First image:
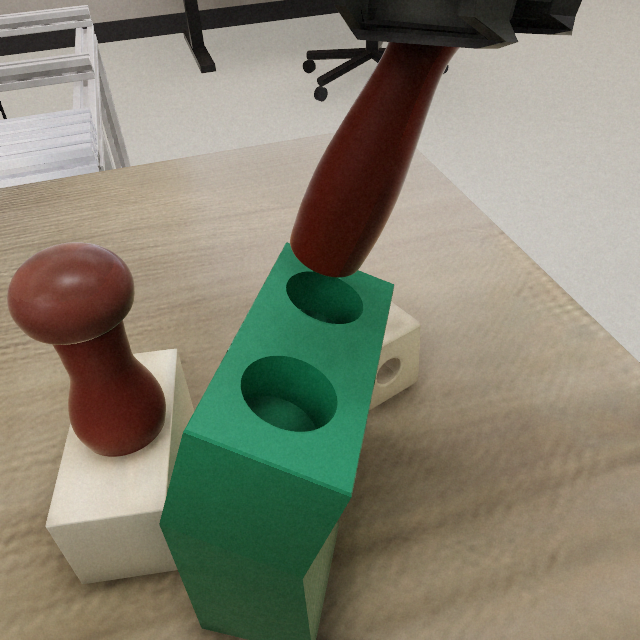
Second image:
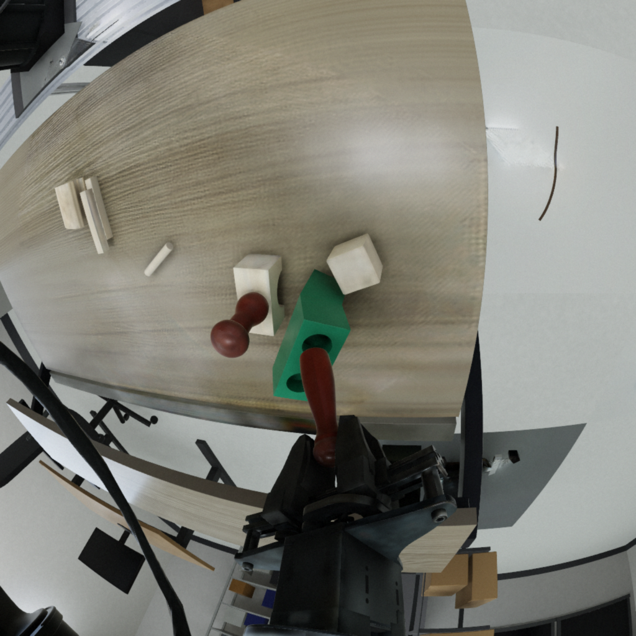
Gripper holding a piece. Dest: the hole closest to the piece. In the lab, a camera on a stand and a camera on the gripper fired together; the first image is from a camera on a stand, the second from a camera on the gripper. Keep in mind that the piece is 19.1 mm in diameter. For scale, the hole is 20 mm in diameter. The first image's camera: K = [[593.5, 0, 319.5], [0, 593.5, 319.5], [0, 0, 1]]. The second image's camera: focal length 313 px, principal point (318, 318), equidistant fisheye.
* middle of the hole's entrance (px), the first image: (325, 296)
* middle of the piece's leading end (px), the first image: (325, 252)
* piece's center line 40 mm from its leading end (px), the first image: (396, 98)
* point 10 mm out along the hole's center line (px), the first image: (338, 264)
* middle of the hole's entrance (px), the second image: (317, 346)
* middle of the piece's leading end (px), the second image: (313, 356)
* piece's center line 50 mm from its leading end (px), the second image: (327, 427)
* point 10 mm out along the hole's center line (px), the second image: (319, 356)
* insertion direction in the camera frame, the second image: [-0.13, -0.57, 0.81]
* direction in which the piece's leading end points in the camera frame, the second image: [-0.15, -0.66, 0.74]
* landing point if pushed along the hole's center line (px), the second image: (311, 344)
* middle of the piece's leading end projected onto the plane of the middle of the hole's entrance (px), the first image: (310, 290)

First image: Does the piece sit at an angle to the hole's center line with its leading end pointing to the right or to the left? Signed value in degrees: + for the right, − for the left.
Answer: -4

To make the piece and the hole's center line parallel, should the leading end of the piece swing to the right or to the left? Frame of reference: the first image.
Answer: right

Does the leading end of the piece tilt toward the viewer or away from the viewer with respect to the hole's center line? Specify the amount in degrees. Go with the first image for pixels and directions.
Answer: away, 6 degrees

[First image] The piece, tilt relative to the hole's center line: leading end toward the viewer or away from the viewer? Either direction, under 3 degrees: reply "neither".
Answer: away

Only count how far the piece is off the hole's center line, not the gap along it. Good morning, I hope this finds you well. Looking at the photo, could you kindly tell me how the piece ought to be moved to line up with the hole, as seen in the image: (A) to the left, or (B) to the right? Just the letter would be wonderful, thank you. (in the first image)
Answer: B

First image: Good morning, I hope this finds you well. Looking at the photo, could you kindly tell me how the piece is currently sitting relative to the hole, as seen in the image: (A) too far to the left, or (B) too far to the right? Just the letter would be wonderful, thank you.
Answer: A

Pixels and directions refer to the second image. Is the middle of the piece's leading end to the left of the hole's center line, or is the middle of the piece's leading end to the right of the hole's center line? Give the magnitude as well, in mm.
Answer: left, 3.3 mm

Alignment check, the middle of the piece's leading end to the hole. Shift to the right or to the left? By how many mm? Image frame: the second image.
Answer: right, 3.3 mm
